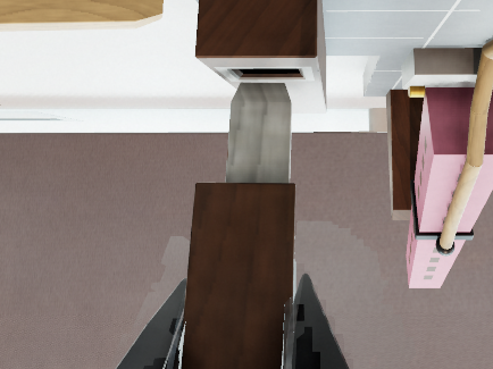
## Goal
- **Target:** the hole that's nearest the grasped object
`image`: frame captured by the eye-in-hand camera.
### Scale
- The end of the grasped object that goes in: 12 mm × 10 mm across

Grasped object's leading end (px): (263, 88)
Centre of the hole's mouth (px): (268, 74)
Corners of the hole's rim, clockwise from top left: (229, 68), (298, 68), (302, 79), (240, 79)
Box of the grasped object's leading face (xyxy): [236, 81, 288, 94]
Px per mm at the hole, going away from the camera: 0.8
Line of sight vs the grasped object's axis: 78°
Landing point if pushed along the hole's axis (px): (264, 76)
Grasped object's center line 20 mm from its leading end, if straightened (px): (259, 213)

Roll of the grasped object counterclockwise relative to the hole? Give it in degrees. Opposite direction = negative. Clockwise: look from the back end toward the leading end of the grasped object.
-3

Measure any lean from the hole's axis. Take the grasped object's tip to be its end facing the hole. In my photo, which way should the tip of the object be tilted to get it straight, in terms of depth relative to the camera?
Toward the camera

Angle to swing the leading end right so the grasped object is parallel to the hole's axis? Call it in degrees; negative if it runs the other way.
-1

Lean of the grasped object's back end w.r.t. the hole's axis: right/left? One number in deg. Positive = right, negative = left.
-1

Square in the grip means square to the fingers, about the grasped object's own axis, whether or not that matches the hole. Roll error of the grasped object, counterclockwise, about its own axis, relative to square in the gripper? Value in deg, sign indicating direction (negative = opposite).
-1
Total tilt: 5°
